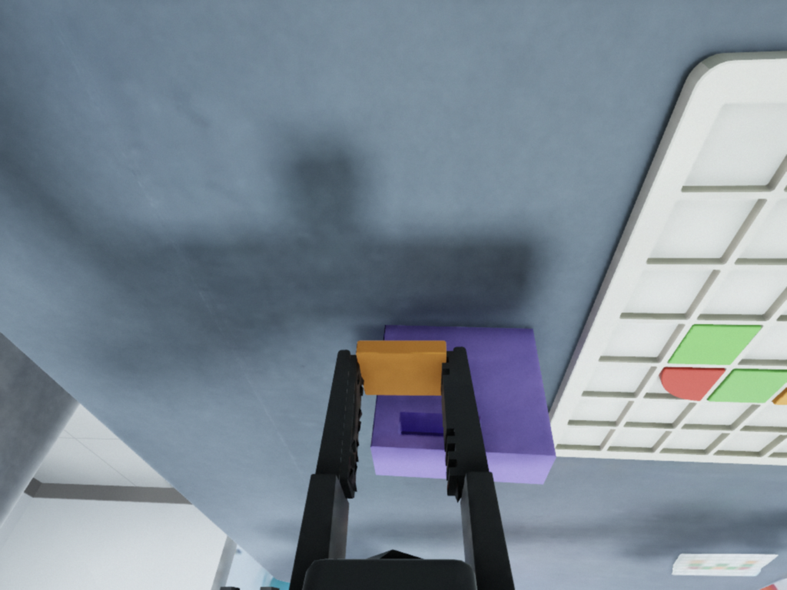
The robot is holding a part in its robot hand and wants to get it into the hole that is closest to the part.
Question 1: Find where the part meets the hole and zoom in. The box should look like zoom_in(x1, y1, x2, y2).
zoom_in(290, 230, 560, 500)
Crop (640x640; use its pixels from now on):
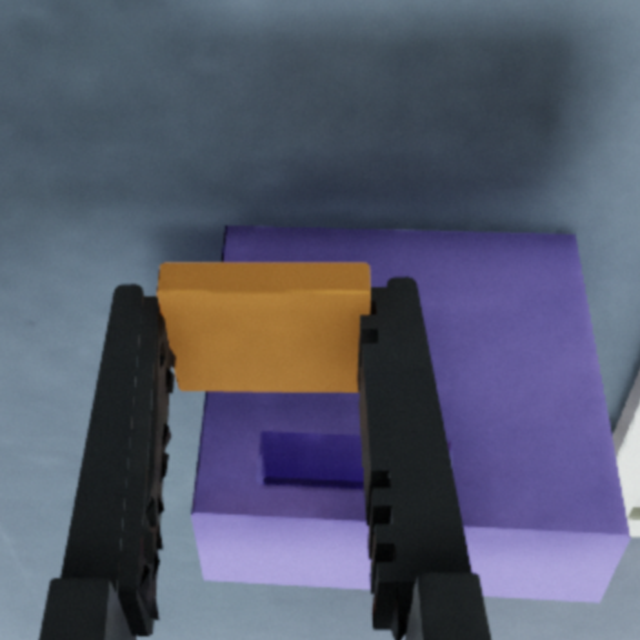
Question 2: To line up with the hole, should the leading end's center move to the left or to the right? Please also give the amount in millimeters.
12.3 mm right
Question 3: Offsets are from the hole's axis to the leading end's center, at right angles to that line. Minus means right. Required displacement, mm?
-12.3 mm
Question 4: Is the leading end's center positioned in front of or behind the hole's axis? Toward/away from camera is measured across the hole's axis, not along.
in front
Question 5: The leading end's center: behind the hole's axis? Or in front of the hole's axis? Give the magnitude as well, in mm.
1.2 mm in front
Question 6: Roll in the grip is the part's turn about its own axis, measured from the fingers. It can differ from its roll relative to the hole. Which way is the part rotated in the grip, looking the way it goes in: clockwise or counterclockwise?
clockwise
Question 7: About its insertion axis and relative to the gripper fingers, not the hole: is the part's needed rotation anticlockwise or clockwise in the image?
anticlockwise
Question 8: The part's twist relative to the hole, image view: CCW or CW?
CCW
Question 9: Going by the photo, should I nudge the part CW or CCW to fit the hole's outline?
Nudge it 2° CW.
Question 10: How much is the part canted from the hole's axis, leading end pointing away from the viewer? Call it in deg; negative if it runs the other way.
+4
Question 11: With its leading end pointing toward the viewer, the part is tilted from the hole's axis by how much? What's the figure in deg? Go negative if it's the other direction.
-4
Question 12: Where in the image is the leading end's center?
[271, 378]
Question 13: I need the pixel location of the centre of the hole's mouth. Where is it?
[354, 461]
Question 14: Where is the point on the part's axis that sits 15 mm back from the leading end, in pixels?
[267, 323]
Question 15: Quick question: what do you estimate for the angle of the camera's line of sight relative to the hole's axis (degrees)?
28
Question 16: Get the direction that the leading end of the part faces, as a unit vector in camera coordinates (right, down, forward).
[0.06, 0.64, 0.77]
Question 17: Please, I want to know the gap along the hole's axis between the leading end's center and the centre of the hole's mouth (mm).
26.2
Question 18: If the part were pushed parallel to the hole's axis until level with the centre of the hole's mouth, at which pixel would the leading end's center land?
[277, 467]
